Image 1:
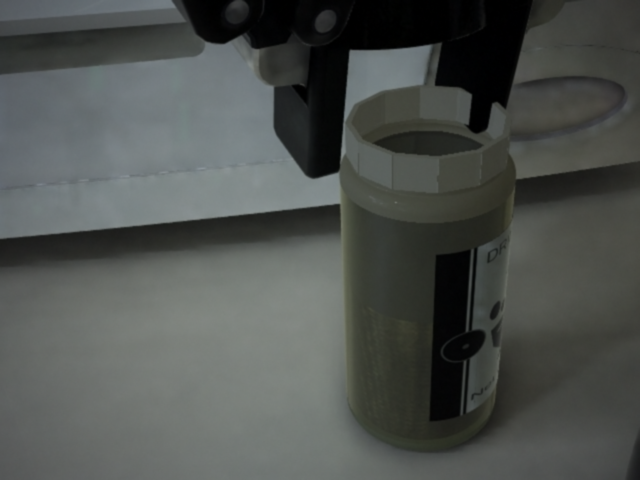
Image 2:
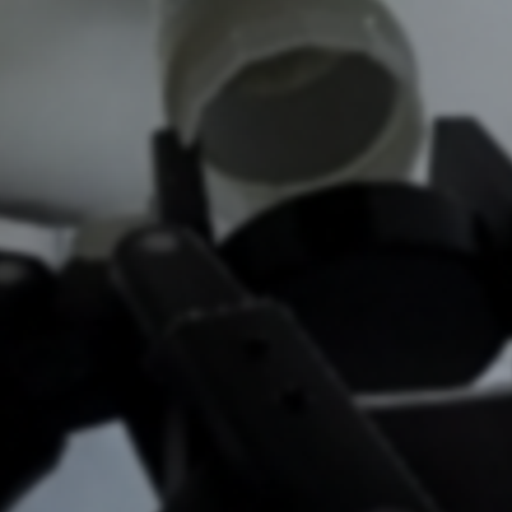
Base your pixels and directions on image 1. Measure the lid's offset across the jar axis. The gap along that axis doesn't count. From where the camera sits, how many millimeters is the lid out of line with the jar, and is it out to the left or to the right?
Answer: 8.7 mm, to the left
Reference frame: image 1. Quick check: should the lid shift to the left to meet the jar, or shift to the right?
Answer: It should shift to the right.
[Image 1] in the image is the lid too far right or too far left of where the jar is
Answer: too far left
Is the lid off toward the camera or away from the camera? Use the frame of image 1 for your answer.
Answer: away from the camera
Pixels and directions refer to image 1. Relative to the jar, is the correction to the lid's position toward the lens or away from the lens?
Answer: Toward the lens
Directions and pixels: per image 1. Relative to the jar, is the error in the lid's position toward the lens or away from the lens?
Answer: Away from the lens
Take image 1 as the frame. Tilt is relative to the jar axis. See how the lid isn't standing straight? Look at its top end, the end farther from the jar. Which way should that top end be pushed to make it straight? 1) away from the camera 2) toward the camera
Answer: 2
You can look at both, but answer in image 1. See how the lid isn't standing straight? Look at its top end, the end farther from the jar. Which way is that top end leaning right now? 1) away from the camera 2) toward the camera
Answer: 1
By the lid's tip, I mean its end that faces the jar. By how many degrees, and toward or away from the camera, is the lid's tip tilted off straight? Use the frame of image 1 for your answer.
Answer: 6 degrees, toward the camera.
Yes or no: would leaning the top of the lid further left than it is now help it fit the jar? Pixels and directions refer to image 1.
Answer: no
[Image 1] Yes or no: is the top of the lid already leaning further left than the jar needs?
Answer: yes
